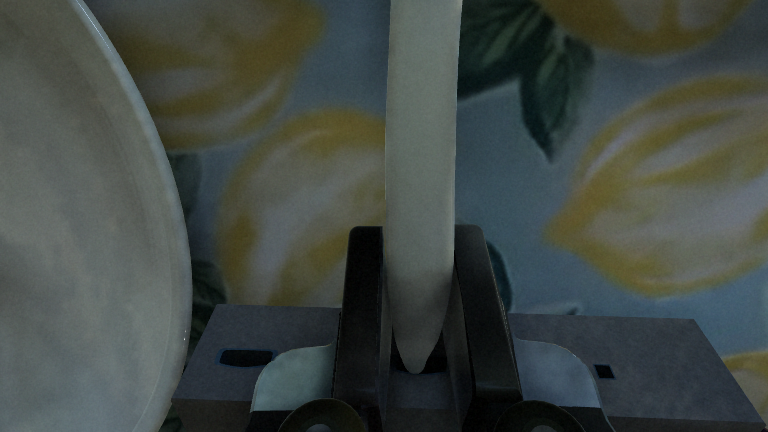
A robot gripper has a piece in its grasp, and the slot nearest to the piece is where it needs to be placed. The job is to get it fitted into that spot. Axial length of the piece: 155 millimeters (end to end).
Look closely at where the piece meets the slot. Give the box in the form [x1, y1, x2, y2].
[340, 240, 520, 420]
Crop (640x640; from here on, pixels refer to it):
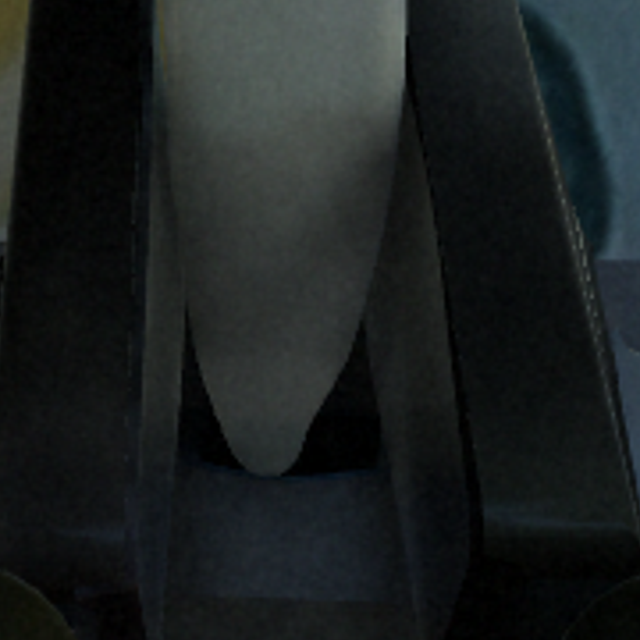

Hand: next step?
Shift the piece 2 mm to the right and 2 mm away from the viewer. Then guide it straight in.

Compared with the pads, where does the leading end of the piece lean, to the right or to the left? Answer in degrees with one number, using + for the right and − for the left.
-1.3
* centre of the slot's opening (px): [290, 444]
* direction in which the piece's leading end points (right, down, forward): [0.01, 0.83, 0.56]
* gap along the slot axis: 1 mm
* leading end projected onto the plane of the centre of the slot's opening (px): [264, 463]
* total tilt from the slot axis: 1.6 deg
